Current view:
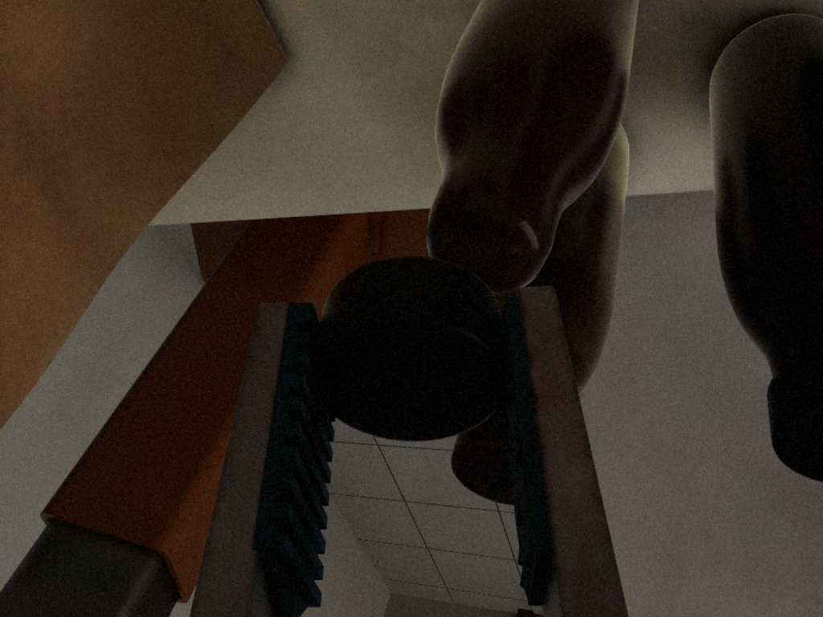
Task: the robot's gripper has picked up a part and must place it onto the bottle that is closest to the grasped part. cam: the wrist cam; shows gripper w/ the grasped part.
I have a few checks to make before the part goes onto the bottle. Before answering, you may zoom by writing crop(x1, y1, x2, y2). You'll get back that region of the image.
crop(320, 90, 660, 430)
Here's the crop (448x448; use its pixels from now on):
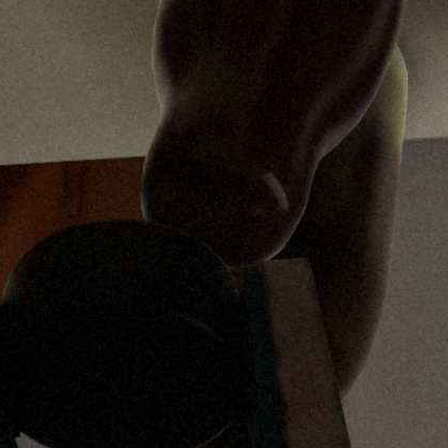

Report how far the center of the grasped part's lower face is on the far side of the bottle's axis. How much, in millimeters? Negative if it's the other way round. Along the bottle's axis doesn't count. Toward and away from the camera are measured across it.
-4

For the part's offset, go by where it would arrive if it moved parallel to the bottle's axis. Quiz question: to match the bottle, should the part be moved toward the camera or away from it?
Away from it

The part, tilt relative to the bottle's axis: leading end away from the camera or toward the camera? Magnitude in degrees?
3.4° away

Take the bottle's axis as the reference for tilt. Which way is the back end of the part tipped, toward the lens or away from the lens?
Toward the lens

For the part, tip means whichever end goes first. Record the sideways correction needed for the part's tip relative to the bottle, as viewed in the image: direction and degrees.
Right, 13.4°

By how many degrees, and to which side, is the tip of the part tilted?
13.4° to the left

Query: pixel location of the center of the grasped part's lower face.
(121, 305)

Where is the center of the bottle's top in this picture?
(213, 220)

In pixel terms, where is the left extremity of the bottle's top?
(148, 197)

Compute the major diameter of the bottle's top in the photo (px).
136

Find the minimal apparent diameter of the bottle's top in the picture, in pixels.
102

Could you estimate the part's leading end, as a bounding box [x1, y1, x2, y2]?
[4, 215, 239, 380]

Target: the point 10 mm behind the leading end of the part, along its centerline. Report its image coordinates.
(119, 362)

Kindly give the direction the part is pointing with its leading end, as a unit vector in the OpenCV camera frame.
[0.03, -0.70, 0.71]

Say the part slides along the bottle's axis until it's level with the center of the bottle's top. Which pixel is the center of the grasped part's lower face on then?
(169, 183)

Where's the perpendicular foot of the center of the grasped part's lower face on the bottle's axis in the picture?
(173, 344)

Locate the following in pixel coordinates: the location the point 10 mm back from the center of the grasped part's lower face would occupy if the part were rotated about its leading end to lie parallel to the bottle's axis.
(100, 360)
